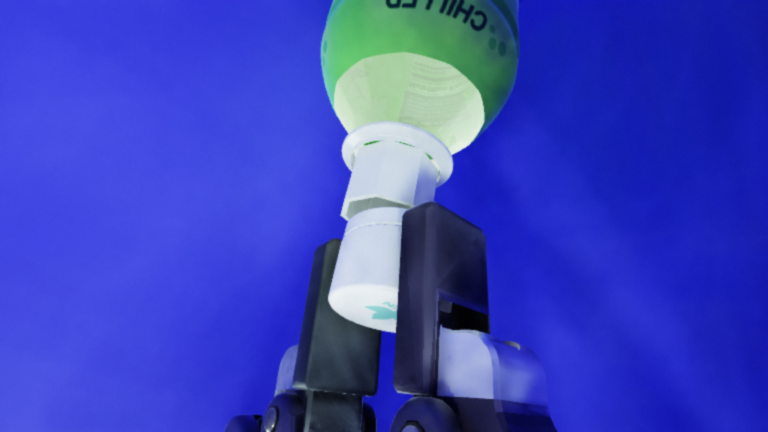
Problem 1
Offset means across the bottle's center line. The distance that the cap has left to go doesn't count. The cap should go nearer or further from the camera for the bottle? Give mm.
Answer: Nearer, 1.3 mm.
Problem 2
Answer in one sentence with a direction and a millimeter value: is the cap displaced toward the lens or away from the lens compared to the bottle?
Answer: It is displaced 1.3 mm away from the lens.
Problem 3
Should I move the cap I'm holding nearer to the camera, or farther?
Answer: I should move it nearer.
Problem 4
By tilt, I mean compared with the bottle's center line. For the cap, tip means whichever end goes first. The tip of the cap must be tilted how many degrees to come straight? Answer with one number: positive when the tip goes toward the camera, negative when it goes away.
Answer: +5°
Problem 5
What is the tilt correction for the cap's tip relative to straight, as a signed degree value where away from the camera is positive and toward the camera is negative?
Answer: -5°
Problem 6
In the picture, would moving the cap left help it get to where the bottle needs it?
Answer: Yes
